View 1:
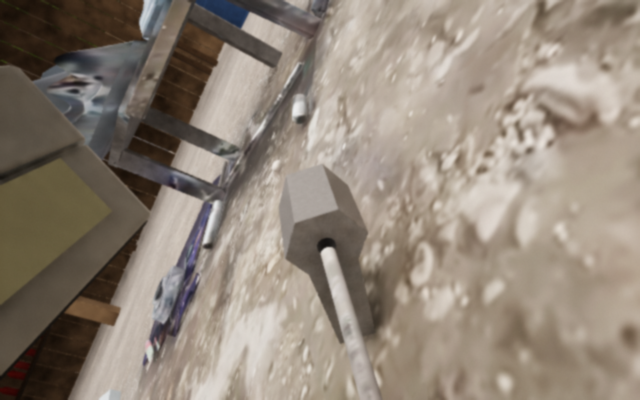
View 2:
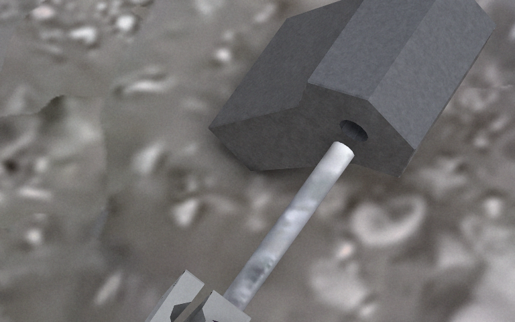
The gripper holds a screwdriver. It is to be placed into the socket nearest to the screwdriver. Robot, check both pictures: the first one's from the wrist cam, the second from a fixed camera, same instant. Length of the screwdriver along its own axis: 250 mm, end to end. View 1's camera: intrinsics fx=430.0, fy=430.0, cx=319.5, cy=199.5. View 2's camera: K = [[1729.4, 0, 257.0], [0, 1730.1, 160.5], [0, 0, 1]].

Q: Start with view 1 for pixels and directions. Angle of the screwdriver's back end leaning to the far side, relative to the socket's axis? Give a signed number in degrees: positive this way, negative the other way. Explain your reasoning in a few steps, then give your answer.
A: If it were straight, the screwdriver would be seen about 38° from end-on
It's seen about 44° from end-on
Its back end leans 44 - 38 = 6° to the far side, so its leading end points to the near side
Final answer: 6
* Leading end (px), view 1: [328, 252]
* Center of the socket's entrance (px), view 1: [326, 246]
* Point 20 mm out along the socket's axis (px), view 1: [332, 268]
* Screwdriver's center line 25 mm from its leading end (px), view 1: [338, 287]
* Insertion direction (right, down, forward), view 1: [-0.14, -0.49, 0.86]
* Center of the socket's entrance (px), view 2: [353, 130]
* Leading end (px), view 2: [343, 149]
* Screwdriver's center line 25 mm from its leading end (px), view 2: [301, 207]
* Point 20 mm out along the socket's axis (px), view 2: [323, 175]
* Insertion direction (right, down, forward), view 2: [0.52, -0.75, 0.41]
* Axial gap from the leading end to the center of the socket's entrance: 8.5 mm
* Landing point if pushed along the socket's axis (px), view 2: [356, 130]
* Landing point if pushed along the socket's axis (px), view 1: [325, 243]

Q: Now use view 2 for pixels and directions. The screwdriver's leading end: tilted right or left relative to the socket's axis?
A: Right

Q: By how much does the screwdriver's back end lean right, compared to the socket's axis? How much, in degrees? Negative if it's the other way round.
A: -2
